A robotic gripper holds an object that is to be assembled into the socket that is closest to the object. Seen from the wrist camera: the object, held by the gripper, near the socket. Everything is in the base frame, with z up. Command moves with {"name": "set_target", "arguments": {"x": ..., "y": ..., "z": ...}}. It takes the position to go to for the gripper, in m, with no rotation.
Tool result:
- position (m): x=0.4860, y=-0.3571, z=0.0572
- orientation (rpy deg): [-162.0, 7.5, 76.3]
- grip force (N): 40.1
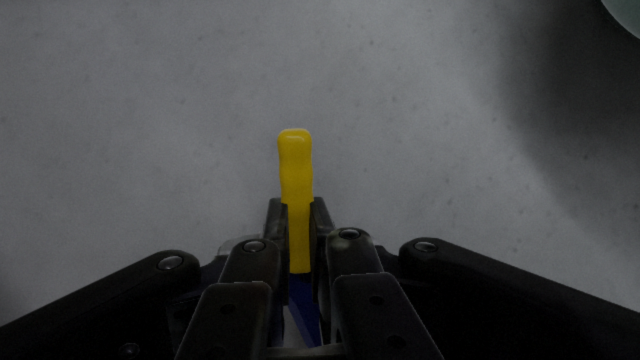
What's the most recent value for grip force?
40.1 N
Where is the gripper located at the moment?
x=0.4860, y=-0.3571, z=0.0572
